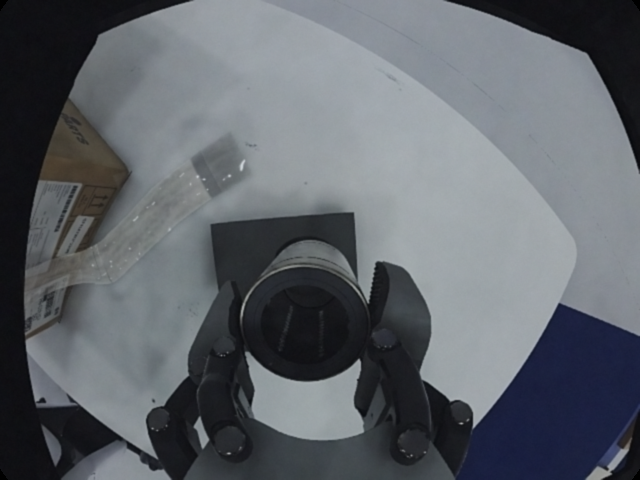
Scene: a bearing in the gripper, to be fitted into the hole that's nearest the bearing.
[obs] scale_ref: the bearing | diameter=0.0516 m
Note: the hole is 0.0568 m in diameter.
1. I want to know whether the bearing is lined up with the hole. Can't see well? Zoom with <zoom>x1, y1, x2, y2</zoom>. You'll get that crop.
<zoom>220, 210, 380, 370</zoom>
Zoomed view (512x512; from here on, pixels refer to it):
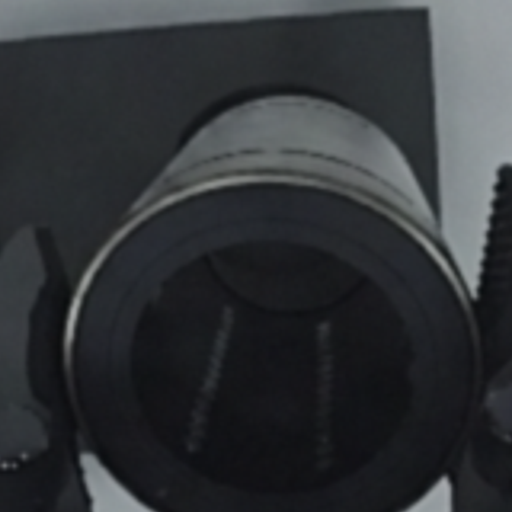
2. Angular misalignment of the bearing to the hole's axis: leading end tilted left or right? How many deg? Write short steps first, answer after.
Leading end at [290, 226]
50 mm back along its center line: [278, 320]
If it were straight, that would be at [304, 315]
The difference has a component of 26.0 px left
At about 7.13 px/mm, that's 26.0 / 7.13 = 3.6 mm
Its tail end leans asin(3.6 / 50) = 4° that way, so its leading end points right
Answer: Right, 4°
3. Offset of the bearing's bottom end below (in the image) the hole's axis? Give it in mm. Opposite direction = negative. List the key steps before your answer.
Leading end at [290, 226], hole at [278, 202]
Gap along the axis ≈ 37.2 mm
Pushed straight in, it lands at [284, 187]
Its miss has a component of 14.9 px up in the image
Scale that way ≈ 4.09 px/mm
Offset = 14.9 / 4.09 = 3.6 mm
Answer: -3.6
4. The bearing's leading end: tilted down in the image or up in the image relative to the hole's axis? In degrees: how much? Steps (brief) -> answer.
Leading end at [290, 226]
50 mm back along its center line: [278, 320]
If it were straight, that would be at [304, 315]
The difference has a component of 4.4 px down in the image
At about 6.6 px/mm, that's 4.4 / 6.6 = 0.7 mm
Its tail end leans asin(0.7 / 50) = 1° that way, so its leading end points up in the image
Answer: Up, 1°
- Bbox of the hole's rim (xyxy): [160, 83, 396, 313]
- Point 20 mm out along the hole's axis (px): [280, 223]
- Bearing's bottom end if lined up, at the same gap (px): [283, 244]
